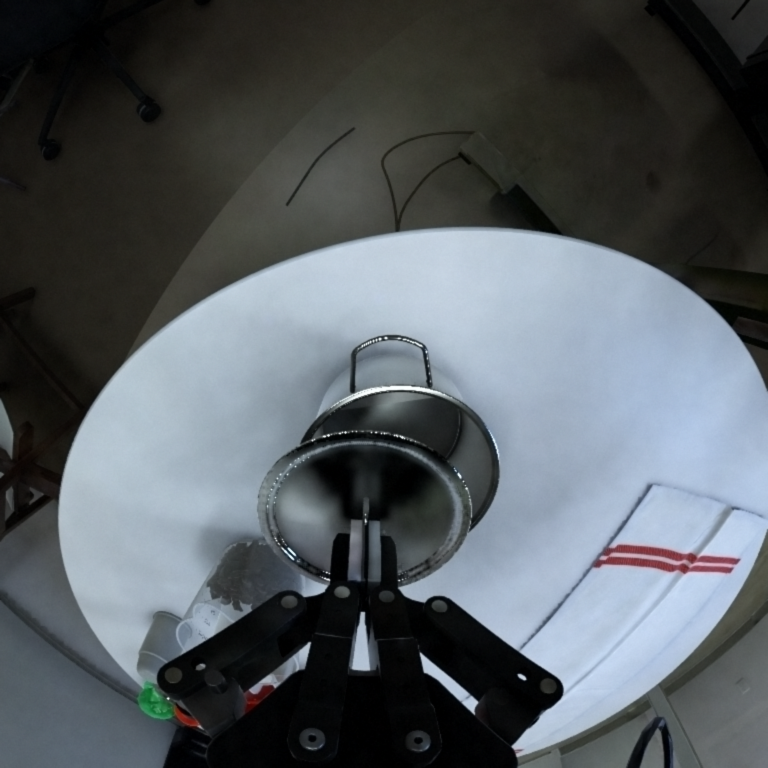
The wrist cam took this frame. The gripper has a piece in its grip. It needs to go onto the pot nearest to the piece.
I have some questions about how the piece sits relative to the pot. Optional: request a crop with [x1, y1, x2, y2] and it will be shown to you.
[100, 220, 490, 610]
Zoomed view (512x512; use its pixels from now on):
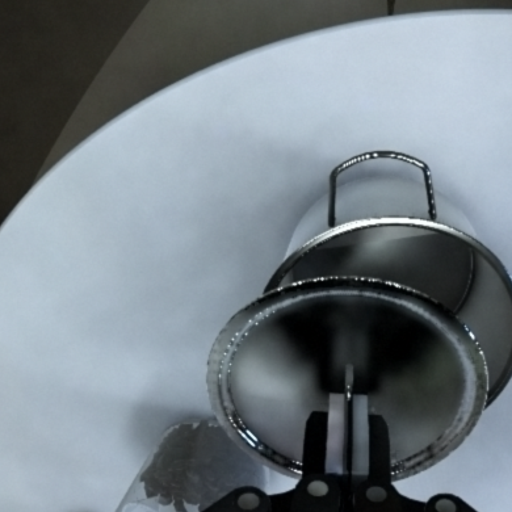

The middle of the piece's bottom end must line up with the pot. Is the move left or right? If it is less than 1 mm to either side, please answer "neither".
right

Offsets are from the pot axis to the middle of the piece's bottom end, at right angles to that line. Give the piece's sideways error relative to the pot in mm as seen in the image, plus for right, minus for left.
-15.8 mm

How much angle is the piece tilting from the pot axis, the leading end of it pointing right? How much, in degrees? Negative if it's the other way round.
0

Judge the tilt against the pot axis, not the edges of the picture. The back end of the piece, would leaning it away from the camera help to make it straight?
No

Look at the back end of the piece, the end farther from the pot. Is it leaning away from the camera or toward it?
Away

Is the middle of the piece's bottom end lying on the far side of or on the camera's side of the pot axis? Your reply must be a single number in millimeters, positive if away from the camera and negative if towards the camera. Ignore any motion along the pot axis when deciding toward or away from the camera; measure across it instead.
16.8

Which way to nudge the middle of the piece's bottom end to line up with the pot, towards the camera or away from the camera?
towards
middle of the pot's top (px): (390, 347)
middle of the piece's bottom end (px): (346, 394)
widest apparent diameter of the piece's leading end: 242 px
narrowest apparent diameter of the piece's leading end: 182 px
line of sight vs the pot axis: 33°
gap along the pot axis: 4.7 mm
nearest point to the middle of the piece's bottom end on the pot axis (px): (391, 355)
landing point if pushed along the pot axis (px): (346, 386)
